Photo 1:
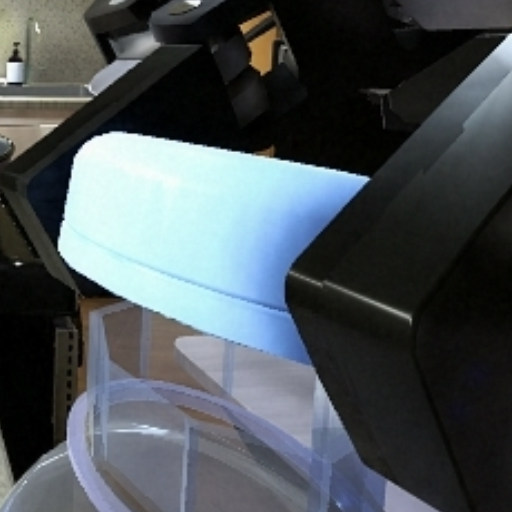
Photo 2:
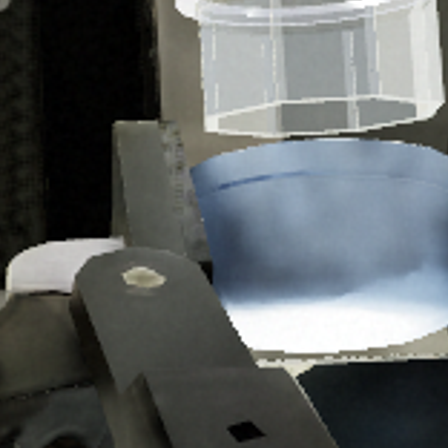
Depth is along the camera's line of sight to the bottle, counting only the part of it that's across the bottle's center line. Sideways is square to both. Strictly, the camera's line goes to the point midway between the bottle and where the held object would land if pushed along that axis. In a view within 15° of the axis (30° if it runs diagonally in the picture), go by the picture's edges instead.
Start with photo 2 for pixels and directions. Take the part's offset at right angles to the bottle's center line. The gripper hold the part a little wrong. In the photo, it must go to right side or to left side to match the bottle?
Right side

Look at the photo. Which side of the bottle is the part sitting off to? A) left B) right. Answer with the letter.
A

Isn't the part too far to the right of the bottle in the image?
No

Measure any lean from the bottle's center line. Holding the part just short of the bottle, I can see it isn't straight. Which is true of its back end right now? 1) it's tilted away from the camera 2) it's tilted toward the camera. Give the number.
2

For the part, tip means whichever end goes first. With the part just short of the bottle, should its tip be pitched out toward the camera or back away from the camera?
Out toward the camera

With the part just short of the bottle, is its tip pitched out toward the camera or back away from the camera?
Back away from the camera
